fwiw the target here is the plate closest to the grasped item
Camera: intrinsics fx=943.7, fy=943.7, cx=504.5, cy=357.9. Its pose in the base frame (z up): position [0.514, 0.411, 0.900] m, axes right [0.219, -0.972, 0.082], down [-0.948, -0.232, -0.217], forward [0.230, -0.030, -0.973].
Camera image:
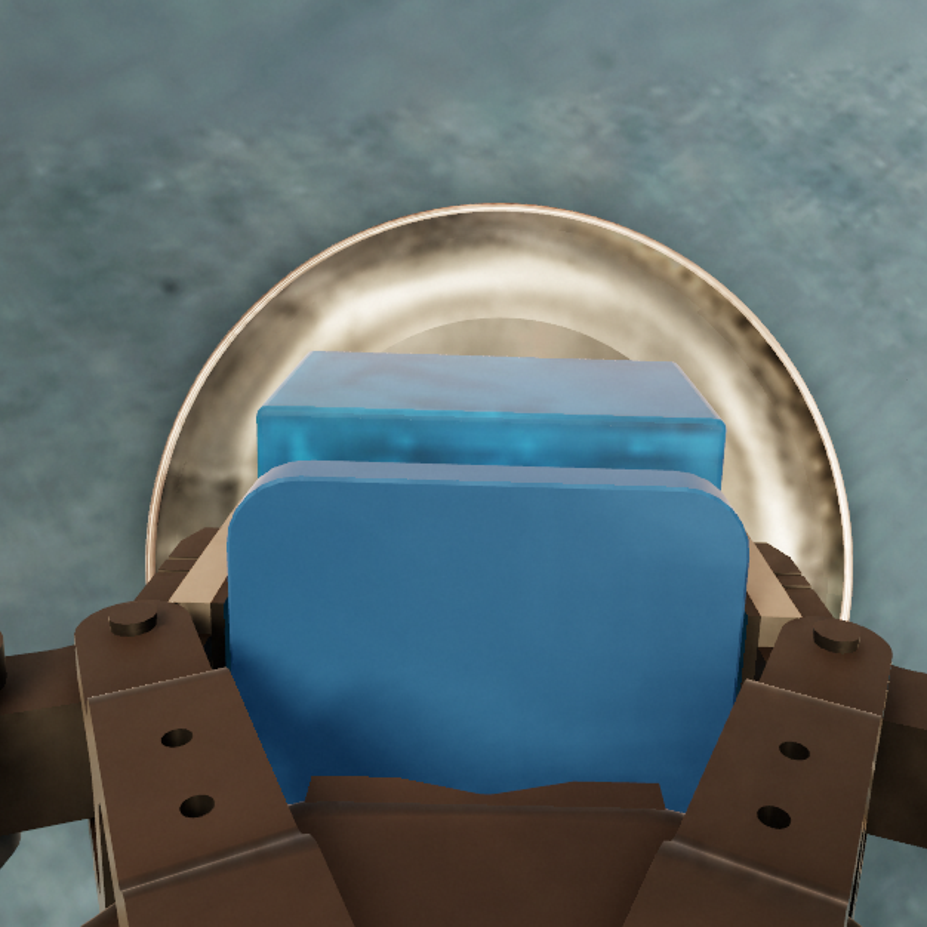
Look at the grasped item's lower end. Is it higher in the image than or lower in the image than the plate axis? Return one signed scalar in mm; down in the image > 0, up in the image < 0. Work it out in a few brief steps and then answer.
Leading end at [487, 528], plate at [510, 535]
Gap along the axis ≈ 17.8 mm
Pushed straight in, it lands at [481, 532]
Its miss has a component of 2.6 px up in the image
Scale that way ≈ 5.25 px/mm
Offset = 2.6 / 5.25 = 0.5 mm
=> -0.5
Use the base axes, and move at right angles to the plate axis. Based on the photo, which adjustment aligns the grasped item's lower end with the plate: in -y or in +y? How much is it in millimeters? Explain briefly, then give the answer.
Move right ≈ 5.5 mm, along [0.22, -0.98, 0.00]
Move down in the image ≈ 0.5 mm, along [-0.98, -0.22, 0.00]
y: 5.5 × -0.98 + 0.5 × -0.22 = -5.5 mm
=> 5.5 mm -y
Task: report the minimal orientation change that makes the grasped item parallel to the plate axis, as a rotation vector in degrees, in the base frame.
[-2, 26, 0]
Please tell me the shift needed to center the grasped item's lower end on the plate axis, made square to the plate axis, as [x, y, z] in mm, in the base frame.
[0.7, -5.4, 0.0]
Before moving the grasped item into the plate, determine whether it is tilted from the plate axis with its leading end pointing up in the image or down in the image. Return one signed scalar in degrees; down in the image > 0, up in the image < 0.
-26
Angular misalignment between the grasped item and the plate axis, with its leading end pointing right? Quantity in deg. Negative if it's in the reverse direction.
4
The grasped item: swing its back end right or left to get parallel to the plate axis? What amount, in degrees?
4 degrees right
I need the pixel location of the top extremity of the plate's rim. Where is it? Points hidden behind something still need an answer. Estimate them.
[509, 209]
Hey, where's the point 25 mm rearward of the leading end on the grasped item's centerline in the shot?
[486, 596]
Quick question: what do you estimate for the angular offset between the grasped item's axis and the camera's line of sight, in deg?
23
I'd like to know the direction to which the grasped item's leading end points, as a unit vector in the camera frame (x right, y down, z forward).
[-0.01, -0.23, 0.97]
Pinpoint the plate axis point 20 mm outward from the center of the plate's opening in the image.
[520, 531]
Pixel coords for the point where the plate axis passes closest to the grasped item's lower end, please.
[519, 531]
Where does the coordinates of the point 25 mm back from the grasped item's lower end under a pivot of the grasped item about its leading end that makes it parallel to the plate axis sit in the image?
[498, 522]
